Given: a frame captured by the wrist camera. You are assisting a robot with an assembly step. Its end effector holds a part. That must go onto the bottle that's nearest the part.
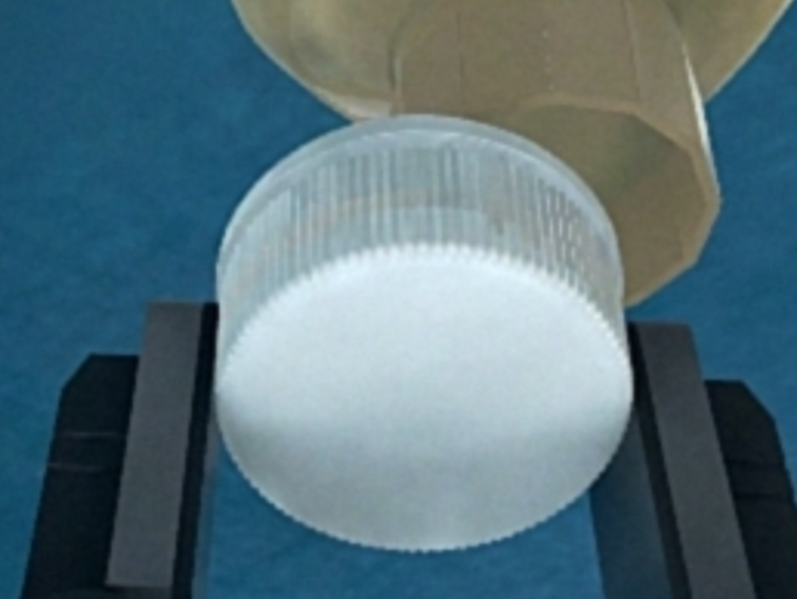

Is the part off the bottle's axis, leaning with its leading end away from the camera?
Yes
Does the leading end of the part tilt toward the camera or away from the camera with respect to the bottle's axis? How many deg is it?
9° away
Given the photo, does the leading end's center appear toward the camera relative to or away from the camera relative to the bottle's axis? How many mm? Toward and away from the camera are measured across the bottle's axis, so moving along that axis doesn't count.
2.4 mm toward
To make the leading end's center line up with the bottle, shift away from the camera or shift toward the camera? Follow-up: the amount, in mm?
2.4 mm away
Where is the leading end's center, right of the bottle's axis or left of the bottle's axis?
Left
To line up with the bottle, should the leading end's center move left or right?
Right
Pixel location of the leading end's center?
[417, 280]
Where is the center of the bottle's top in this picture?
[555, 215]
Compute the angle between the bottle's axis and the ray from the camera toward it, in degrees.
46
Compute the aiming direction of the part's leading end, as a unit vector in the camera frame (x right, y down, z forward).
[0.01, -0.59, 0.80]
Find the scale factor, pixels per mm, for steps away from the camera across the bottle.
7.1
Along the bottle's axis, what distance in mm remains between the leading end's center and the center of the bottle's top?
9.5 mm
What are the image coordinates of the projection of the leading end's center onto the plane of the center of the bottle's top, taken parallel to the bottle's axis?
[415, 208]
